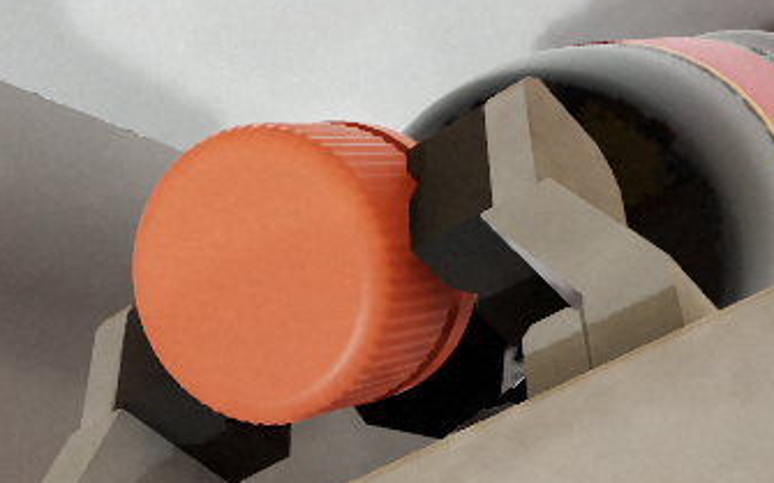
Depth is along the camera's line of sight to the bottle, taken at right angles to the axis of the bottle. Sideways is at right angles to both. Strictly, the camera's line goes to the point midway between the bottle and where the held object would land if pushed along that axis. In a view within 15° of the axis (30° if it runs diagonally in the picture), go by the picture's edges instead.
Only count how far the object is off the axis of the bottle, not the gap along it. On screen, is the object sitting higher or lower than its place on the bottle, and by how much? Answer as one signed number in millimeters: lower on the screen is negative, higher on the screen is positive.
+10.4 mm
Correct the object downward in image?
Yes
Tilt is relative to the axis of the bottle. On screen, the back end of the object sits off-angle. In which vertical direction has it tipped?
Up
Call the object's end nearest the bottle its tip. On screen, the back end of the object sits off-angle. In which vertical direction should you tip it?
Down
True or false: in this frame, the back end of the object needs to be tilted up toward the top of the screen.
False
